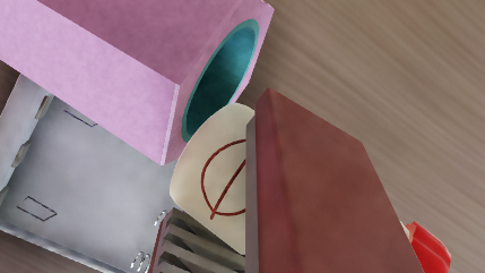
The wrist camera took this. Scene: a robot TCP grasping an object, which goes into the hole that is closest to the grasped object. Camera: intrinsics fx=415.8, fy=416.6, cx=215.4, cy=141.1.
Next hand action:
Tilt the object's back end 2° toward the top of the picture and 4° away from the viewer, pivoting on its leading end. Move the object 1.28 cm toward the top of the picture and 0.11 cm away from the viewer. Then guide it straight in.
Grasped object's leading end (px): (203, 149)
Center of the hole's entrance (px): (222, 83)
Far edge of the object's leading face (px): (218, 154)
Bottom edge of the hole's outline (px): (189, 137)
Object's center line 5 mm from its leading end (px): (223, 163)
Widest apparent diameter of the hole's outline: 125 px
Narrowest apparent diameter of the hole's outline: 36 px
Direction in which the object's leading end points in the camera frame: [-0.79, -0.54, 0.29]
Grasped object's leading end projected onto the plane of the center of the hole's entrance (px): (187, 138)
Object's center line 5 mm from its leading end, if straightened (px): (224, 162)
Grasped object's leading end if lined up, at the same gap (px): (238, 93)
